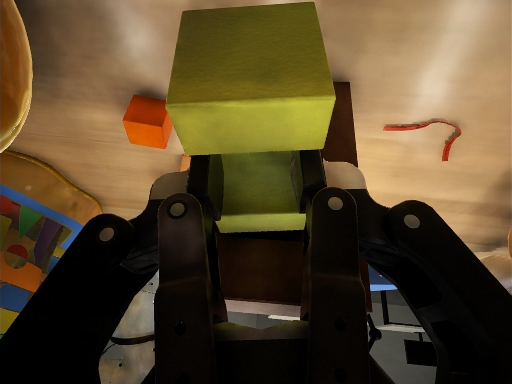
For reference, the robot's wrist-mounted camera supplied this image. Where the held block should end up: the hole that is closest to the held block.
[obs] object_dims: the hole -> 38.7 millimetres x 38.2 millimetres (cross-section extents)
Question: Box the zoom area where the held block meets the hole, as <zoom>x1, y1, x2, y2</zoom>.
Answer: <zoom>90, 0, 380, 290</zoom>
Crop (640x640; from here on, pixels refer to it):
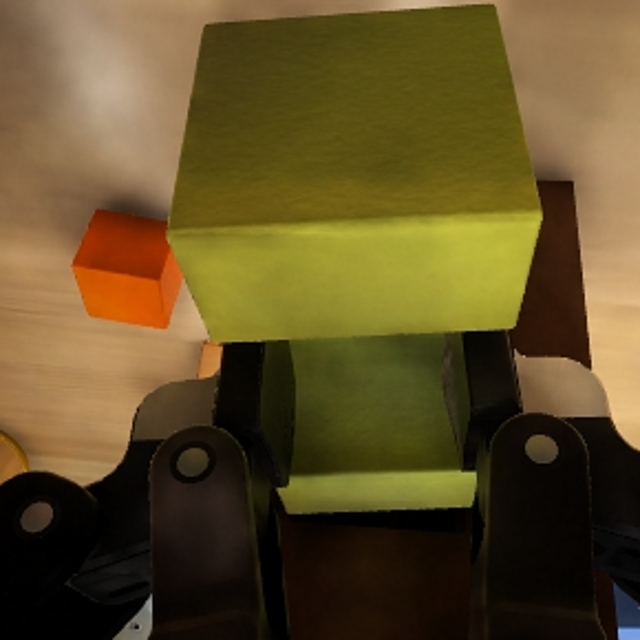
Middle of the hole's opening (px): (377, 441)
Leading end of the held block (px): (376, 429)
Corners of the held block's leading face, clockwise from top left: (293, 361), (455, 353), (472, 508), (286, 516)
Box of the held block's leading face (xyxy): [286, 353, 472, 516]
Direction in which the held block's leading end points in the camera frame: [0.06, 0.49, 0.87]
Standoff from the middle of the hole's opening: 1.8 mm
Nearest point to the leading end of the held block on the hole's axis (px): (377, 438)
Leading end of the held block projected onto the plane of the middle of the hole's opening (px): (376, 433)
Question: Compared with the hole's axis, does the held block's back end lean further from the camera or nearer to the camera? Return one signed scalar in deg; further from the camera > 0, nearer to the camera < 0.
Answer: 0
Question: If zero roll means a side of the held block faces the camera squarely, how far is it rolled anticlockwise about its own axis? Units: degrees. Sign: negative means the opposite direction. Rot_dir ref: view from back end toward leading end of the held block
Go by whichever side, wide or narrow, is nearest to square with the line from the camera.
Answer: -3
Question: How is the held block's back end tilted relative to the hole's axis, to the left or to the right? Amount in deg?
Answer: 0°
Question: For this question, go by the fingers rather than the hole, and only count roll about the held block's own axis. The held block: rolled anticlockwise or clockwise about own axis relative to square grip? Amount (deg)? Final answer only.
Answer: 0°
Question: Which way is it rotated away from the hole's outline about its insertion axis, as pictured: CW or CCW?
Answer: CCW
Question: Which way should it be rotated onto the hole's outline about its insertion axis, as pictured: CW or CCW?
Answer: CW
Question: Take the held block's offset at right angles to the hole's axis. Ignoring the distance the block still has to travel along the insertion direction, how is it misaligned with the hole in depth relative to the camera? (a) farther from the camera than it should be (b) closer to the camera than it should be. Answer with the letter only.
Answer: a
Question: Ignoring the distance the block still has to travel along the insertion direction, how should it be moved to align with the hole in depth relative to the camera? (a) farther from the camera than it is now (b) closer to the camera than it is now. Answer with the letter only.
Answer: b
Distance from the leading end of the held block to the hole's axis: 2.1 mm
